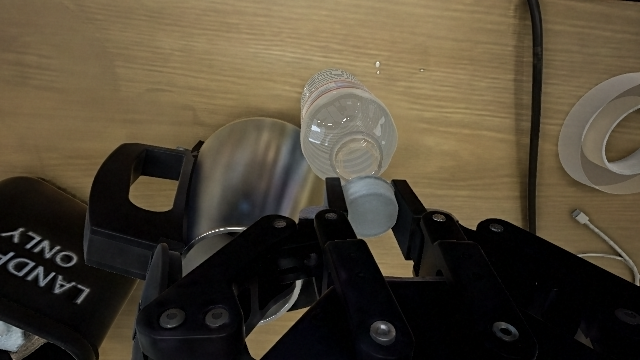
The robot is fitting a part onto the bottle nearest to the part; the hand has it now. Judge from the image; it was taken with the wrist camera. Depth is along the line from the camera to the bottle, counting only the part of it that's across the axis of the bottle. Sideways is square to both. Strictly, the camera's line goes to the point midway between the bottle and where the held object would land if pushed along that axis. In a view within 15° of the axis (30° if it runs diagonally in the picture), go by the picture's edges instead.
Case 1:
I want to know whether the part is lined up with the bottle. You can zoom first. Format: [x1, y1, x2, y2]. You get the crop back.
[290, 110, 430, 250]
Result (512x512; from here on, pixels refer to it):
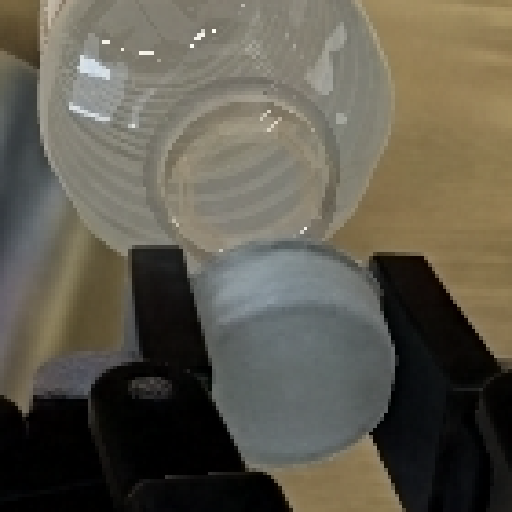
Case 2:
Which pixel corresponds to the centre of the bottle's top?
[252, 199]
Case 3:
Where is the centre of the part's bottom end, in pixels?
[275, 331]
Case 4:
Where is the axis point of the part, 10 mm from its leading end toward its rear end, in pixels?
[287, 379]
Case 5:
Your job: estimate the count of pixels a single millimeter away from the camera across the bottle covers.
6.3
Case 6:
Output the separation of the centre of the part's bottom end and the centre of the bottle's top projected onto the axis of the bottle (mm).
28.4 mm
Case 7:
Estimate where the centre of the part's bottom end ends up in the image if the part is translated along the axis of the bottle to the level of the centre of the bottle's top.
[244, 246]
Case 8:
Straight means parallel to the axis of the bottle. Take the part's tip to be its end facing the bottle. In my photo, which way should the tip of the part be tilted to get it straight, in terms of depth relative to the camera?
Away from the camera
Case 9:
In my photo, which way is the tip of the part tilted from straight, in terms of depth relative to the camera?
Toward the camera
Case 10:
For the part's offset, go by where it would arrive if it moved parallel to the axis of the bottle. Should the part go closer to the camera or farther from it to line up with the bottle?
Closer
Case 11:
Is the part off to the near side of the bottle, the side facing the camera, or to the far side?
far
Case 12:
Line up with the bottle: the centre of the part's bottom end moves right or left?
right
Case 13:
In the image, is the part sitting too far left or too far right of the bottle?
Left
